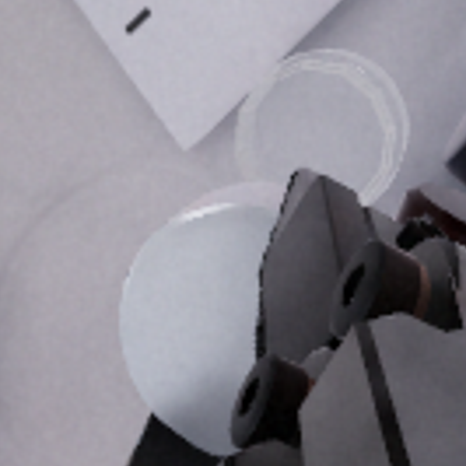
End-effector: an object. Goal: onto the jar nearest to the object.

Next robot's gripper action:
Tilt the object's tail end 2 degrees up in the image, pivoting on its leading end. Move the object 18.0 mm up in the image. Then push it straight on.

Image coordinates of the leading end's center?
[264, 299]

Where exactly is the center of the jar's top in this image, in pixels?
[311, 142]

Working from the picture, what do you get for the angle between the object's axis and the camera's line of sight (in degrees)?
27 degrees

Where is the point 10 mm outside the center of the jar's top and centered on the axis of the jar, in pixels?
[301, 150]

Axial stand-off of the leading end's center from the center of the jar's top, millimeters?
Can't tell exactly from nearly end-on: about 27 to 44 mm. A look from the side would help.

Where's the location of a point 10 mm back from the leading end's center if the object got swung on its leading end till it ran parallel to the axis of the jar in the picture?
[247, 325]

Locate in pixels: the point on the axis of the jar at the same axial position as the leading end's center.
[267, 179]

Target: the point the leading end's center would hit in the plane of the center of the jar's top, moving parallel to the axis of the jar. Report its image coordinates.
[309, 234]
